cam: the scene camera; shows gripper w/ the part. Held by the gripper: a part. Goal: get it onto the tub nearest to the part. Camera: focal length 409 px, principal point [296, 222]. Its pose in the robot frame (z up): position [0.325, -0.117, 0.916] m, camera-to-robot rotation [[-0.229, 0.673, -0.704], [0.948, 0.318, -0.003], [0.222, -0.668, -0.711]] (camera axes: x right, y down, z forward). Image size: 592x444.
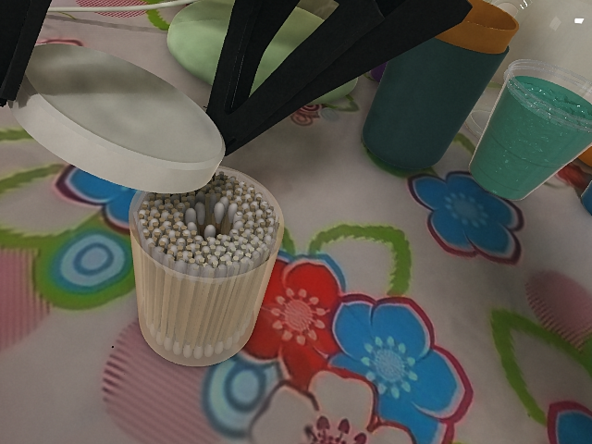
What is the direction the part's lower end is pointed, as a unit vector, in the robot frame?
[0.28, -0.28, -0.92]
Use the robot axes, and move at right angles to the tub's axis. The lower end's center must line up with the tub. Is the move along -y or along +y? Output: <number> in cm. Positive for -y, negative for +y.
-2.45
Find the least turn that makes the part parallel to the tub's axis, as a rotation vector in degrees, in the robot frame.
[17, 16, 0]
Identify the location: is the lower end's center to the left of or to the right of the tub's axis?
left
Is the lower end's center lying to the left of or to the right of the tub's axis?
left
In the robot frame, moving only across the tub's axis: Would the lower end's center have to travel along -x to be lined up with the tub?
yes
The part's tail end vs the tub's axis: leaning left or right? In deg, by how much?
right, 22.0 degrees
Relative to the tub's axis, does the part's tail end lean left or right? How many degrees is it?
right, 22.0 degrees
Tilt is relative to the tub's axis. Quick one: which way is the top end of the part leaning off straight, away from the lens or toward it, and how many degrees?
Away from the lens, 8.3°
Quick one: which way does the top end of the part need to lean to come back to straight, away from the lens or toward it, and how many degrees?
Toward the lens, 8.3°
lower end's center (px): [123, 128]
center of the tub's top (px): [209, 212]
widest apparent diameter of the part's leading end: 223 px
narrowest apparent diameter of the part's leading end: 94 px
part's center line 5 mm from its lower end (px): [130, 113]
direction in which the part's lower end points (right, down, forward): [-0.54, 0.71, 0.46]
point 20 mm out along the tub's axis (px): [214, 169]
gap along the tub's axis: 3.20 cm
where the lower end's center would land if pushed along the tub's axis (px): [131, 207]
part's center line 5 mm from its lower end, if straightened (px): [122, 113]
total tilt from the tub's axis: 23.4 degrees
